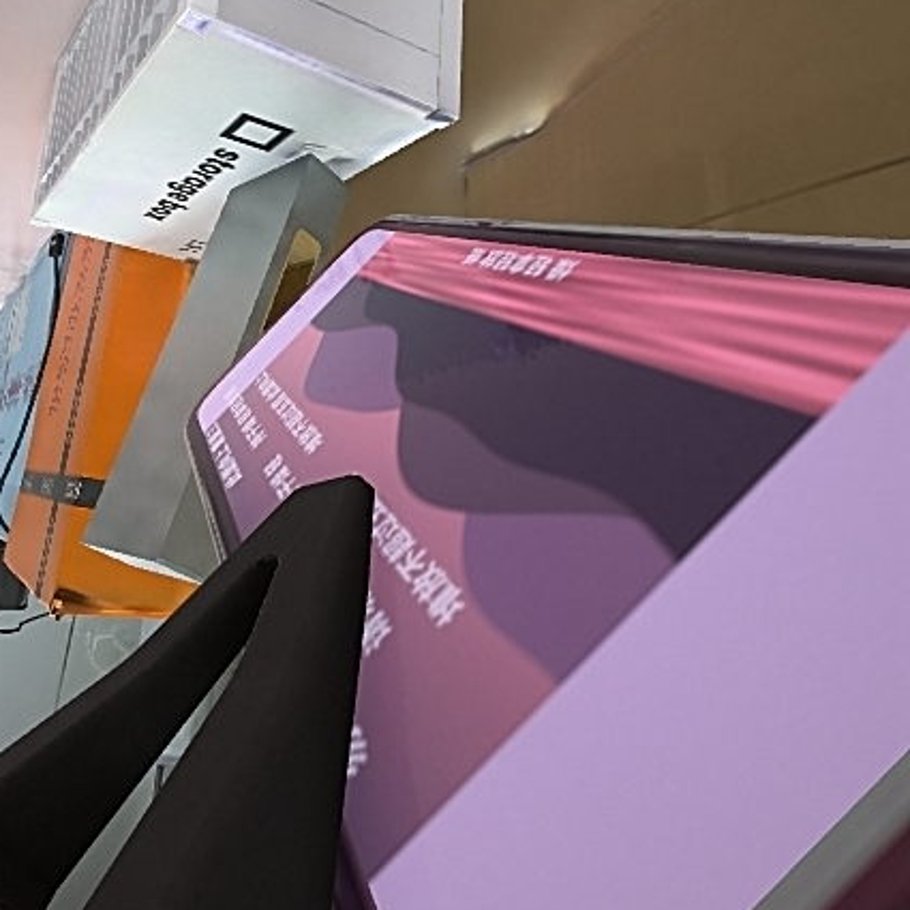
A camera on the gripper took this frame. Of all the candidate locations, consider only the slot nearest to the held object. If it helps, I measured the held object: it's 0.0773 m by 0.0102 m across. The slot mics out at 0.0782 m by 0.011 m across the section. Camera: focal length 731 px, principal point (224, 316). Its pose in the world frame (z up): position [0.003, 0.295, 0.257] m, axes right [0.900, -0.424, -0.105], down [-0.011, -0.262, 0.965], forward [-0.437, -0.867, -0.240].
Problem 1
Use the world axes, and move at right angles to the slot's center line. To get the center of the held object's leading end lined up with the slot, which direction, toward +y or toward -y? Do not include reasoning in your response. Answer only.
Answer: -y

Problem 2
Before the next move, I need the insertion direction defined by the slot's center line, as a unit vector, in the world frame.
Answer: [-0.88, -0.48, 0.00]

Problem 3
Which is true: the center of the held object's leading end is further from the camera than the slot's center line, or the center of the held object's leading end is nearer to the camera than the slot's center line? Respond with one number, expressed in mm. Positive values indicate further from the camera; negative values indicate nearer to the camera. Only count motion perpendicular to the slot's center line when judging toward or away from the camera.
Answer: -30.3

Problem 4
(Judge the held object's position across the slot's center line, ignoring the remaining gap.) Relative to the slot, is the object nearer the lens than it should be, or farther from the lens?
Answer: Nearer

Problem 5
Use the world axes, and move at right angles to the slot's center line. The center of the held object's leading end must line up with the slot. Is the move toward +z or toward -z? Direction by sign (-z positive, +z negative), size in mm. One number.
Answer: 6.8

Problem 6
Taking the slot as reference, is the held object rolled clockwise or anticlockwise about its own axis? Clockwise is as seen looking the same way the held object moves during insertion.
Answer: clockwise

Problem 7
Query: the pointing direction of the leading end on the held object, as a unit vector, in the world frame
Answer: [-0.55, -0.75, -0.37]

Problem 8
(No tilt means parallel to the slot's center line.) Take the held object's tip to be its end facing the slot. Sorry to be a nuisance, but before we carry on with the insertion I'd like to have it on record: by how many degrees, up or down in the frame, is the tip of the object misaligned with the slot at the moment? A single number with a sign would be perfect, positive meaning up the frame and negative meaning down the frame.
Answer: +12°

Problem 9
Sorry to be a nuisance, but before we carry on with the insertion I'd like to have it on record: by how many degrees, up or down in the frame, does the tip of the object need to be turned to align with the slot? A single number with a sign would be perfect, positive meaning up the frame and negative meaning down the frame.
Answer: -12°

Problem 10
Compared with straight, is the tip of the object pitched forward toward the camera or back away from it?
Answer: The tip is pitched back away from the camera.

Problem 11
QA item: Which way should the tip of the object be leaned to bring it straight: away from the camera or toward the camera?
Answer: The tip should be leaned 30° toward the camera.

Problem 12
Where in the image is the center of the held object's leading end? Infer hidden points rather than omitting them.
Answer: (288, 327)

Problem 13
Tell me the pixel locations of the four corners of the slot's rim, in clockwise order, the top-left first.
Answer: (295, 240), (316, 257), (246, 456), (221, 442)

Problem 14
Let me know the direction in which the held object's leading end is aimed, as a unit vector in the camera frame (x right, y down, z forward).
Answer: [-0.14, -0.16, 0.98]

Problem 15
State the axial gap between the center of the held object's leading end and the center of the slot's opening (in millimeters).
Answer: 43.5 mm

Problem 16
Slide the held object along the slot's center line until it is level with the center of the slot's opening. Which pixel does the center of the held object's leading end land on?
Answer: (198, 344)

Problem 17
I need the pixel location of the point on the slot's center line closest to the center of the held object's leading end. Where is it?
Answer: (367, 327)
